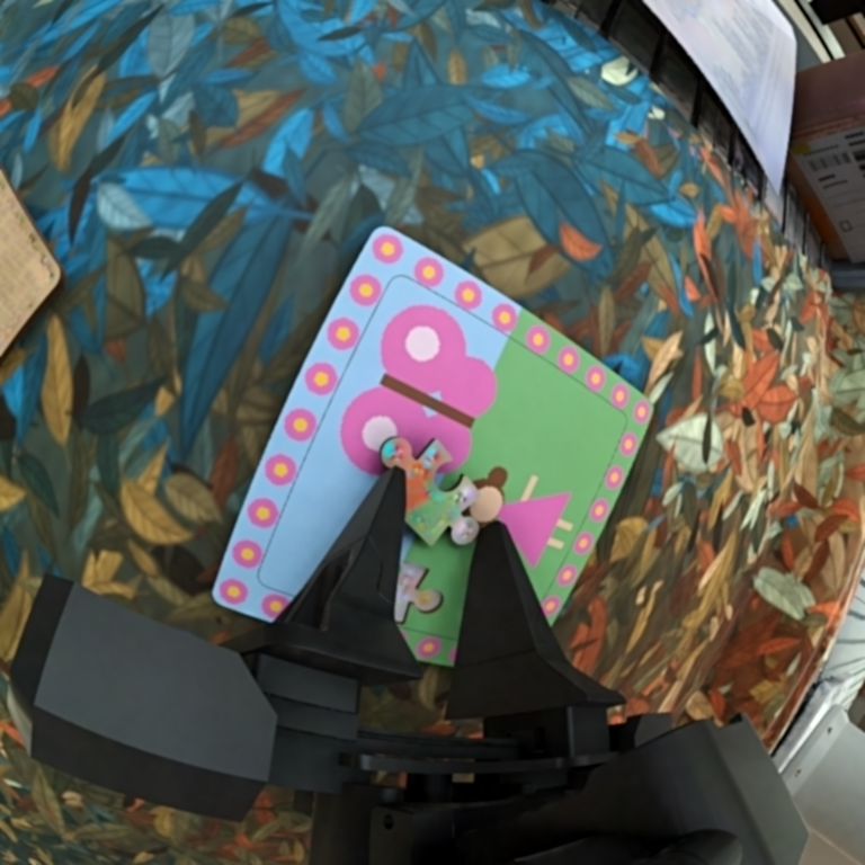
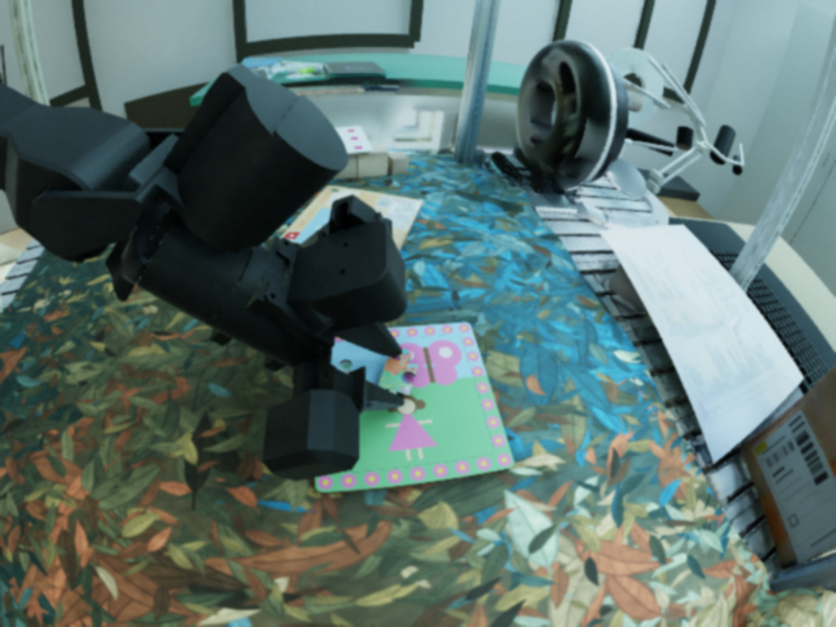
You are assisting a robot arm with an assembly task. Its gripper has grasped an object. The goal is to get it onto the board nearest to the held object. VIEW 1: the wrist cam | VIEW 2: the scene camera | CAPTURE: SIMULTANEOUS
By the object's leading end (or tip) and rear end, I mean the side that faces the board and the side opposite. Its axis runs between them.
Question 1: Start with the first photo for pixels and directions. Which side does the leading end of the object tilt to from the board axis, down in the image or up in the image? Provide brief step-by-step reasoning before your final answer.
Leading end at (431, 492)
10 mm back along its center line: (442, 502)
If it were straight, that would be at (440, 501)
The difference has a component of 1.9 px down in the image
At about 2.84 px/mm, that's 1.9 / 2.84 = 0.7 mm
Its rear end leans asin(0.7 / 10) = 4° that way, so its leading end points up in the image
=> Up
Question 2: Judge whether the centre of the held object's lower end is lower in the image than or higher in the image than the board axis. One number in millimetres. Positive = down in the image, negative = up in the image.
-4.2
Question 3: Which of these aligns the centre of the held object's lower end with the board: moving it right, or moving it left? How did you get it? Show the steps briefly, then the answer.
Leading end at (431, 492), board at (466, 496)
Gap along the axis ≈ 4.5 mm
Pushed straight on, it lands at (427, 489)
Its miss has a component of 39.4 px left
Scale that way ≈ 2.55 px/mm
Offset = 39.4 / 2.55 = 15.5 mm
=> Right
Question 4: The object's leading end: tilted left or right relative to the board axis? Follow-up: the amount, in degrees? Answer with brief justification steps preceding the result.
Leading end at (431, 492)
10 mm back along its center line: (442, 502)
If it were straight, that would be at (440, 501)
The difference has a component of 2.4 px right
At about 2.85 px/mm, that's 2.4 / 2.85 = 0.8 mm
Its rear end leans asin(0.8 / 10) = 5° that way, so its leading end points left
=> Left, 5 degrees
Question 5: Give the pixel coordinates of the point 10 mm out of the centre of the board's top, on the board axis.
(477, 504)
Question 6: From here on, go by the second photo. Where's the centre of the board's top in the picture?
(404, 396)
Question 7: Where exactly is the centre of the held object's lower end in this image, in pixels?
(398, 377)
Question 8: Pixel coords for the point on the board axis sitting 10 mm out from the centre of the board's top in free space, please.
(405, 389)
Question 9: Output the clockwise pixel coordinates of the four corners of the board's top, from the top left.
(313, 332), (469, 321), (516, 467), (315, 493)
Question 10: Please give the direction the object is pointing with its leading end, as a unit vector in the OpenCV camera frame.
[-0.07, 0.60, 0.80]
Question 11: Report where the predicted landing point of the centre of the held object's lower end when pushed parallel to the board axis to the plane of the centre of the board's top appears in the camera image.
(397, 380)
